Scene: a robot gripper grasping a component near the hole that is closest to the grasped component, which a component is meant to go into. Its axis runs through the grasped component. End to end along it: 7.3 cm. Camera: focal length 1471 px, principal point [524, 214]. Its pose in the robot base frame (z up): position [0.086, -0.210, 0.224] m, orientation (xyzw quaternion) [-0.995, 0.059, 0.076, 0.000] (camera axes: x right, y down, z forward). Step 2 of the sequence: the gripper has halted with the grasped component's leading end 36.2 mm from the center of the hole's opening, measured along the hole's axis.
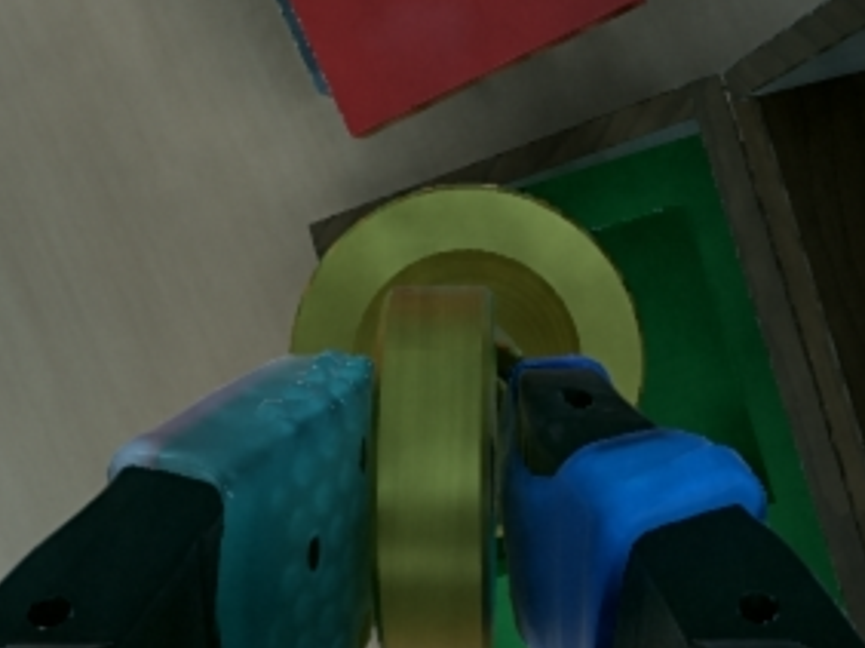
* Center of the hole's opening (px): [580, 394]

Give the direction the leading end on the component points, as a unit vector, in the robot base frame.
[-0.15, 0.06, -0.99]

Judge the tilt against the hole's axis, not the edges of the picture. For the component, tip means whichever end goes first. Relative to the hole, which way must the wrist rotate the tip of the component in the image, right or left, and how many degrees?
Right, 9 degrees

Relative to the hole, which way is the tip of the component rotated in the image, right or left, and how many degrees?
Left, 9 degrees
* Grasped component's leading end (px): [469, 355]
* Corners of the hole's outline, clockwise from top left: [391, 288], [685, 199], [777, 503], [479, 583]

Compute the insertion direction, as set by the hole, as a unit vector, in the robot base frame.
[0.00, 0.00, -1.00]
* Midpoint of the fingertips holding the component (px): [443, 407]
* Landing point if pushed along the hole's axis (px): [517, 328]
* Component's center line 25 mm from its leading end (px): [459, 393]

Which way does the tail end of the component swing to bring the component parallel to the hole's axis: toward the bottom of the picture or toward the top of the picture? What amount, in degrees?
3° up

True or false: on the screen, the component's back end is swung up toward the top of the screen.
False

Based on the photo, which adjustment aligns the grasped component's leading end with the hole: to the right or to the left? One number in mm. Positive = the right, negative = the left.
8.9

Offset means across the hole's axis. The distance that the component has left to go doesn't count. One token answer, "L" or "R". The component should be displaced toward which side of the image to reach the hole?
R

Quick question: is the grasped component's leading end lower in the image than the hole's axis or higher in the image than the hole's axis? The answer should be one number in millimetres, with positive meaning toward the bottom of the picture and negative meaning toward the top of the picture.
-9.0

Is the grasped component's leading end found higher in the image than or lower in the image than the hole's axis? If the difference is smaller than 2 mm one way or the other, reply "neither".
Higher
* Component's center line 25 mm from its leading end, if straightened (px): [421, 381]
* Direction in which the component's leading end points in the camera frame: [0.00, -0.05, 1.00]

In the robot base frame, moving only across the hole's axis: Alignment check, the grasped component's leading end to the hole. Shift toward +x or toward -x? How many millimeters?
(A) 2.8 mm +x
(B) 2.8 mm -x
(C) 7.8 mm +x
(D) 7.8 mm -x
C
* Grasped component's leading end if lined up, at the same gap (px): [545, 434]
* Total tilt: 9°
